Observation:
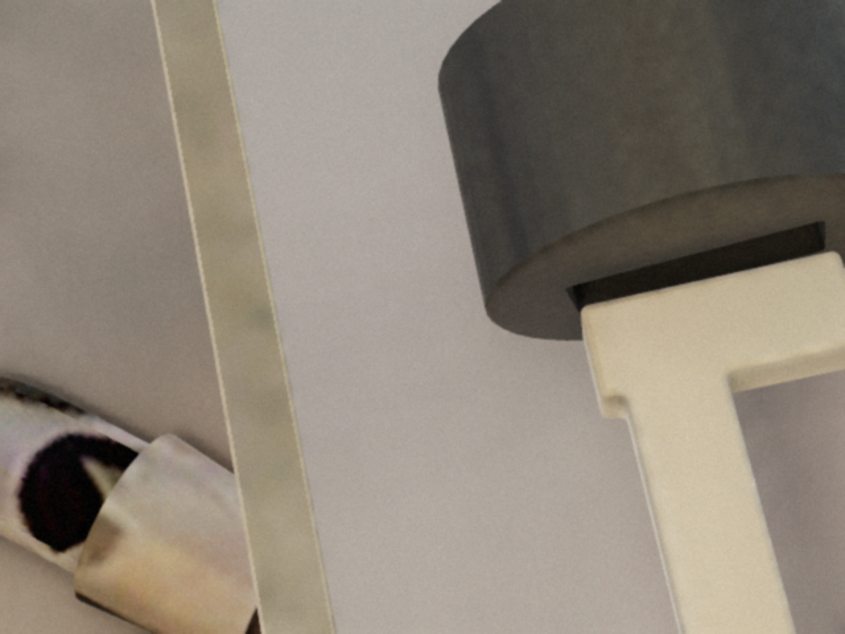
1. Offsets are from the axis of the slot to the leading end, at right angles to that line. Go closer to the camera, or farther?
Farther.
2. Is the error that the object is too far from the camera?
No
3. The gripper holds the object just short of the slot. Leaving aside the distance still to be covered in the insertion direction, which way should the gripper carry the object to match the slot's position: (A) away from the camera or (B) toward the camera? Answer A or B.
A
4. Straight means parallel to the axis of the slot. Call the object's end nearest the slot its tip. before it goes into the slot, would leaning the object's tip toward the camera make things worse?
no
